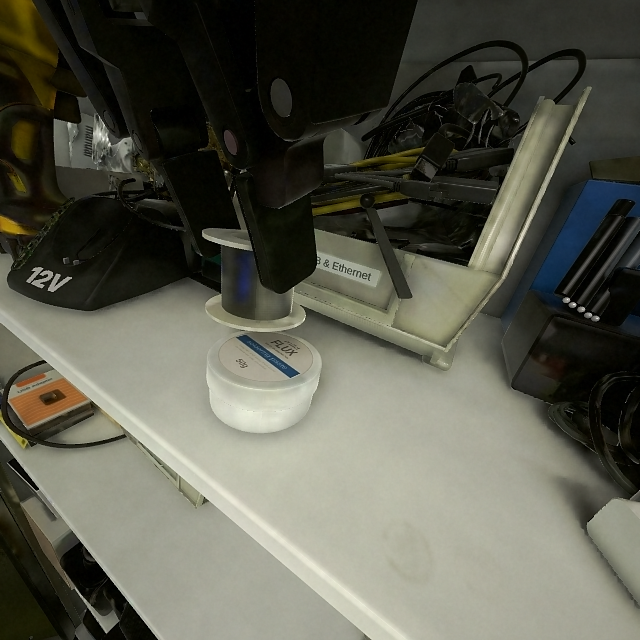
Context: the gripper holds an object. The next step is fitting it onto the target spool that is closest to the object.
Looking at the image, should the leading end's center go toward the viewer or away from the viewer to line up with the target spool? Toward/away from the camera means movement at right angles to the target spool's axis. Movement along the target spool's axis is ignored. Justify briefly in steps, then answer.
Leading end at [257, 310], target spool at [267, 353]
Gap along the axis ≈ 27.8 mm
Pushed straight on, it lands at [253, 360]
Its miss has a component of 7.9 px toward the viewer
Scale that way ≈ 1.09 px/mm
Offset = 7.9 / 1.09 = 7.2 mm
Answer: Away
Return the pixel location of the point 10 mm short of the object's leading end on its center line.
[259, 289]
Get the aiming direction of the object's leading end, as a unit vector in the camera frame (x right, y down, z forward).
[-0.17, 0.90, 0.40]
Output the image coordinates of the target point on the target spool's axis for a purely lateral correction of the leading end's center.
[273, 305]
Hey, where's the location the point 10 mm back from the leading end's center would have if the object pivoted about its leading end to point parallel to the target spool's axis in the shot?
[259, 290]
